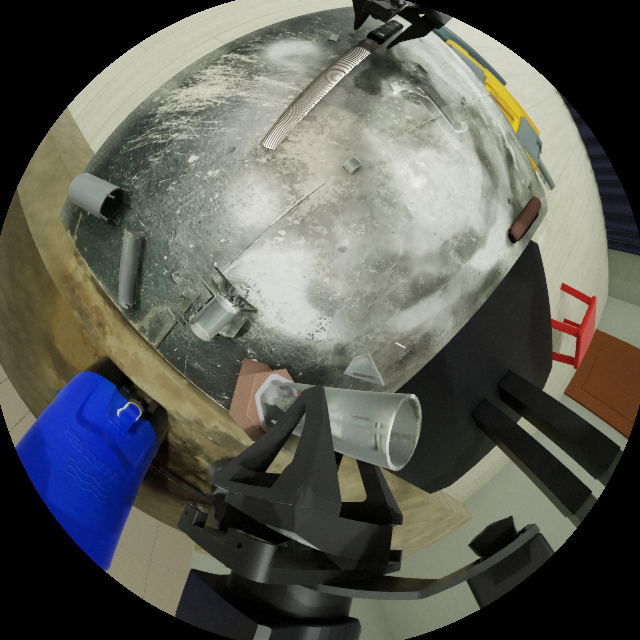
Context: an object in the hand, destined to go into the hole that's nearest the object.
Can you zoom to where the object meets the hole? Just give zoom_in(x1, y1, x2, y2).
zoom_in(200, 260, 440, 500)
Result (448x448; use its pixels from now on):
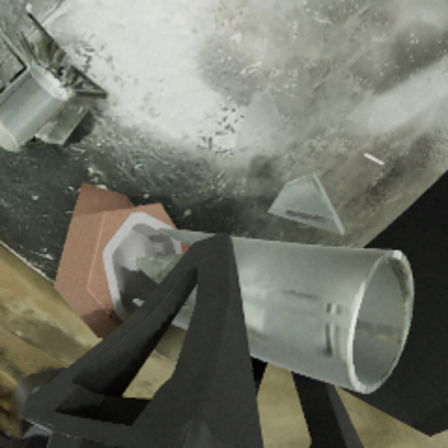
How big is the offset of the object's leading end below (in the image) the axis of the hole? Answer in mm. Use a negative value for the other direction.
0.2
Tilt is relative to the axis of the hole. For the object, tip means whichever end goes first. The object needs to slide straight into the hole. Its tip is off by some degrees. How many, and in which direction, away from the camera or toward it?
13 degrees, away from the camera.
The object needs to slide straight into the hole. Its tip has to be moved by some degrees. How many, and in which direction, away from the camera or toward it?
13 degrees, toward the camera.
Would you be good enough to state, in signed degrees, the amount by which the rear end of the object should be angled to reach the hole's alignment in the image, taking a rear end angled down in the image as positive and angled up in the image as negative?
-11°
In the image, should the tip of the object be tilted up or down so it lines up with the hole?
down
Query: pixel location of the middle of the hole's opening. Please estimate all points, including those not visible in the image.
(147, 270)
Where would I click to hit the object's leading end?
(160, 270)
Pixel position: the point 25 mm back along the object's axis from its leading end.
(193, 280)
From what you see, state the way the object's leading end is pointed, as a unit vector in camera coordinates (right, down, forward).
[-0.63, 0.14, 0.76]
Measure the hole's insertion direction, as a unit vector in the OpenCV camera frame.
[-0.79, 0.28, 0.54]
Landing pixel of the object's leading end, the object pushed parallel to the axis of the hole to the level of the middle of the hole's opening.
(148, 270)
